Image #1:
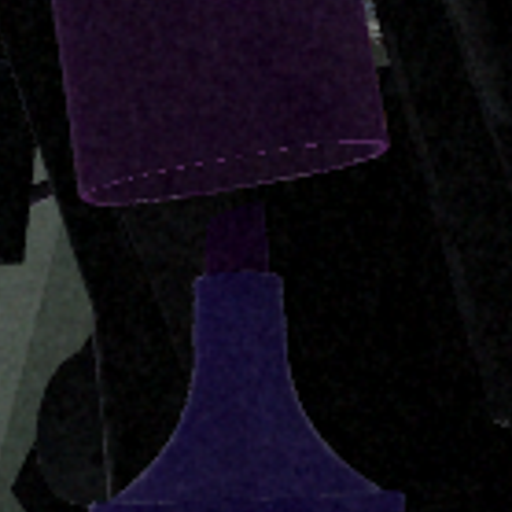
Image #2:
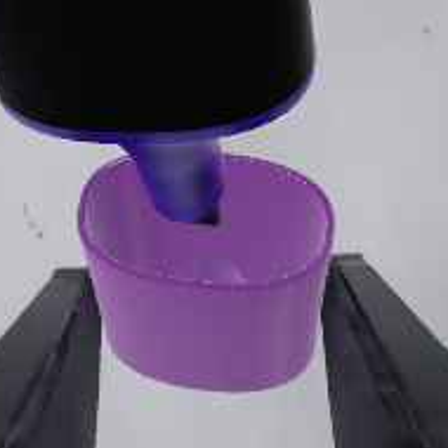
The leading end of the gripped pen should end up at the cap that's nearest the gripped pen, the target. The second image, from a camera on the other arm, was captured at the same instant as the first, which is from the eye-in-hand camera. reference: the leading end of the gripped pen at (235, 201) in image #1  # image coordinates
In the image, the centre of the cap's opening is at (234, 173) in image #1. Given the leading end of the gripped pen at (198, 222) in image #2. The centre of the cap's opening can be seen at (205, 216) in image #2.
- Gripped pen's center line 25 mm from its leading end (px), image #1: (246, 487)
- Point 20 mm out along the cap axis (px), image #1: (270, 403)
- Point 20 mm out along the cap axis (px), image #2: (199, 108)
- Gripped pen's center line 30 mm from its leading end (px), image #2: (146, 32)
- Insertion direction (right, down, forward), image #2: [0.03, 0.61, 0.79]
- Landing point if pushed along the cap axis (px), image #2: (198, 232)
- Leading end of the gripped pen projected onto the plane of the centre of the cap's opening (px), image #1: (232, 177)
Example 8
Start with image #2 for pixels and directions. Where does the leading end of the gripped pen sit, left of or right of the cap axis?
Left
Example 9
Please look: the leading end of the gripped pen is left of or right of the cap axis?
Left
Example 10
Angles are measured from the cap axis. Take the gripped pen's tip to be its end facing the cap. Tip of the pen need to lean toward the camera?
No
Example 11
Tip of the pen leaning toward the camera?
Yes
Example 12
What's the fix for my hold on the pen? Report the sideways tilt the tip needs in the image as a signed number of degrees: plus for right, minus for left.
-6.3°
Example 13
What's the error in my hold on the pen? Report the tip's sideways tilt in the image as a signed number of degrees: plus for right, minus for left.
6.3°
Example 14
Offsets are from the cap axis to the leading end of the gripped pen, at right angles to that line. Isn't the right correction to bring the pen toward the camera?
No
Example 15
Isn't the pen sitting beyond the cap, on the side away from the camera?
No
